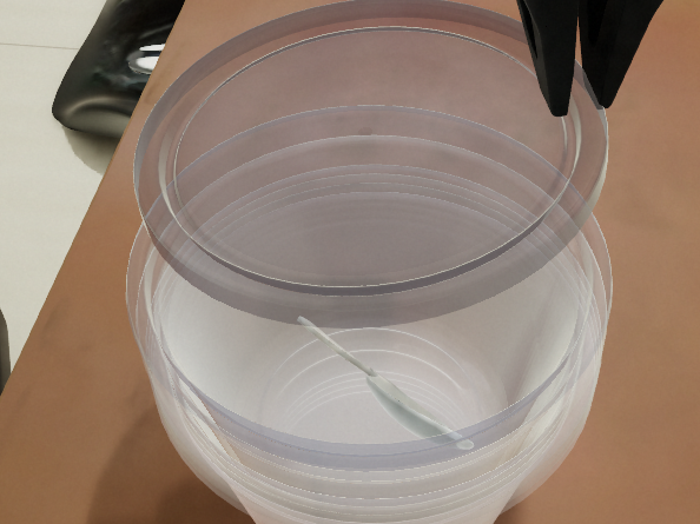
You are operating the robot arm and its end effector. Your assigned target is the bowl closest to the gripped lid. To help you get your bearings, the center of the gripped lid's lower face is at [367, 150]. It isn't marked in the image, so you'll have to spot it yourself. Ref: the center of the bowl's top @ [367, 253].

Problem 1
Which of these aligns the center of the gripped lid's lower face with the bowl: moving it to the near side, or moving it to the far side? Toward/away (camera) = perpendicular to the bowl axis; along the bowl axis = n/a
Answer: Near side
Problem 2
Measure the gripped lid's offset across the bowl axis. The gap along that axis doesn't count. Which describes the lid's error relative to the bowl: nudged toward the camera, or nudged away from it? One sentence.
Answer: It's nudged away from the camera.
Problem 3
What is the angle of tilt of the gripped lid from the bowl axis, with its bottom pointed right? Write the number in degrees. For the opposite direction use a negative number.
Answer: 5
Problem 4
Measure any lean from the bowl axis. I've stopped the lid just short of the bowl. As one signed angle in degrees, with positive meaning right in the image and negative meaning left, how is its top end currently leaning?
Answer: -5°
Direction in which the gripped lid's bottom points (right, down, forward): [0.12, 0.67, 0.73]
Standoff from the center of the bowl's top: 7 mm
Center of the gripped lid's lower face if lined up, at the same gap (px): [366, 234]
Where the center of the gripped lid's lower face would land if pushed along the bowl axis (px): [368, 169]
